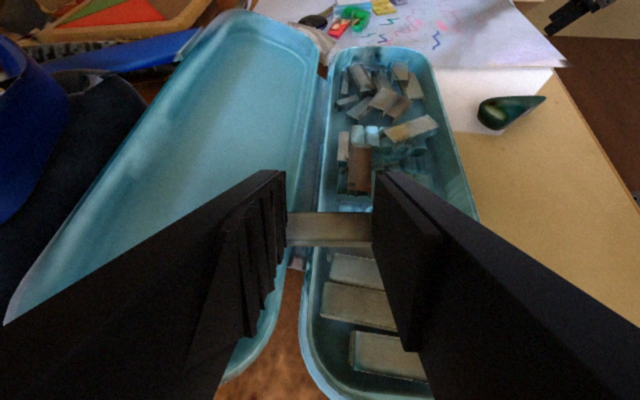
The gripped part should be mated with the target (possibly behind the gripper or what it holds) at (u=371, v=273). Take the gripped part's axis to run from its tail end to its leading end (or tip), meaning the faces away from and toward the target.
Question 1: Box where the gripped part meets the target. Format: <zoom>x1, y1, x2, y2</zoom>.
<zoom>170, 120, 410, 360</zoom>
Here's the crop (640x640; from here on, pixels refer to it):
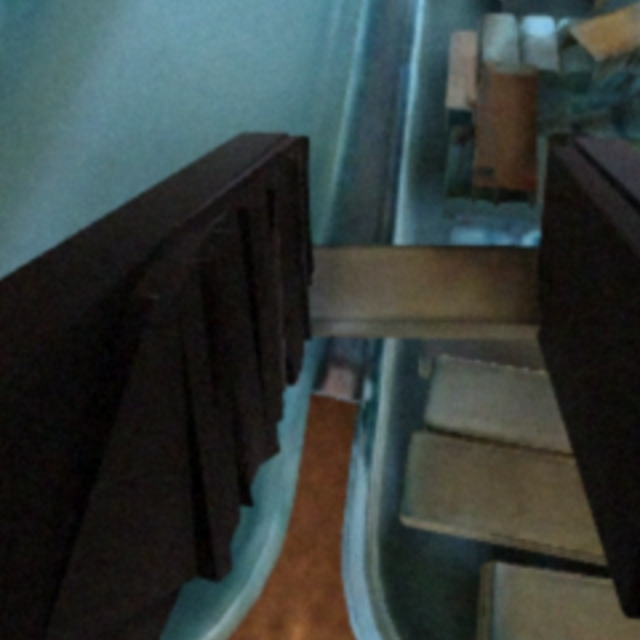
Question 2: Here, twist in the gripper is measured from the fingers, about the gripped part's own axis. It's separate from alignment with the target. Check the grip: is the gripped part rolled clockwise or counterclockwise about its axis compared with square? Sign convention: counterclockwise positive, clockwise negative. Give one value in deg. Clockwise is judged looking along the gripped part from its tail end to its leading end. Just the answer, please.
1
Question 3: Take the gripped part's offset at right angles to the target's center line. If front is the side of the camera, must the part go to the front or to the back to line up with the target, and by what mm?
To the front, 8.5 mm.
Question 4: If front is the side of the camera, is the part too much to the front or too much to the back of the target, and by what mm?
Too much to the back, 8.5 mm.
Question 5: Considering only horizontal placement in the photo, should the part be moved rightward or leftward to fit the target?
It should be moved rightward.
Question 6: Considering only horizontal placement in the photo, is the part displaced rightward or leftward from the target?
It's displaced leftward.
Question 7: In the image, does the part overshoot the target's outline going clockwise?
No.
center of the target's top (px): (538, 408)
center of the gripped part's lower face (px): (423, 299)
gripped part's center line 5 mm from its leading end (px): (424, 286)
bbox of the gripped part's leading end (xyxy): [311, 262, 538, 339]
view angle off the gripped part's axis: 22°
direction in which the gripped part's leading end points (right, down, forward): [0.03, 0.51, 0.86]
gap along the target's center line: 7.3 mm
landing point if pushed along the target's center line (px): (423, 317)
